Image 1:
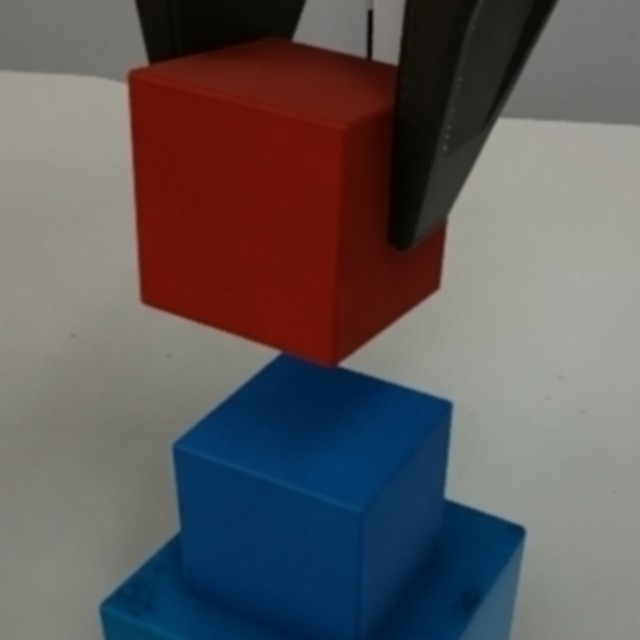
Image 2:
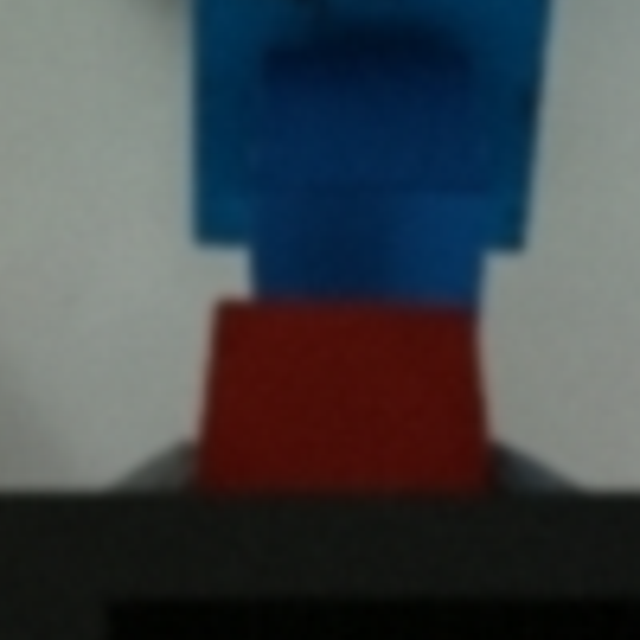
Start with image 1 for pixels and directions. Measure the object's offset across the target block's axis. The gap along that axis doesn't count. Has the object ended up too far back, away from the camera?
Yes
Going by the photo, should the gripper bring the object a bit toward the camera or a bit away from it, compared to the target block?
A bit toward the camera, 2 mm.
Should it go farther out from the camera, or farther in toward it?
Farther in toward the camera, 2 mm.
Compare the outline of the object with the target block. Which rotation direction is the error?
Clockwise
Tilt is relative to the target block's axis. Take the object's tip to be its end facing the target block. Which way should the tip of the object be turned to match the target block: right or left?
Right
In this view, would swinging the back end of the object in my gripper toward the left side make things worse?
No
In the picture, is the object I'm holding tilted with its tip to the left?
Yes
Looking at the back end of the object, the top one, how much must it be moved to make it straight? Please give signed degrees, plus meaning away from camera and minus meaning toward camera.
-2.8°
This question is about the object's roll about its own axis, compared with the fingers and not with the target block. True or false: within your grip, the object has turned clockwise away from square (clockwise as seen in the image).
True
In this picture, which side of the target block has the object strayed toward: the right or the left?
It has strayed toward the left.
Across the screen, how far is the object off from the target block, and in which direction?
3 mm to the left
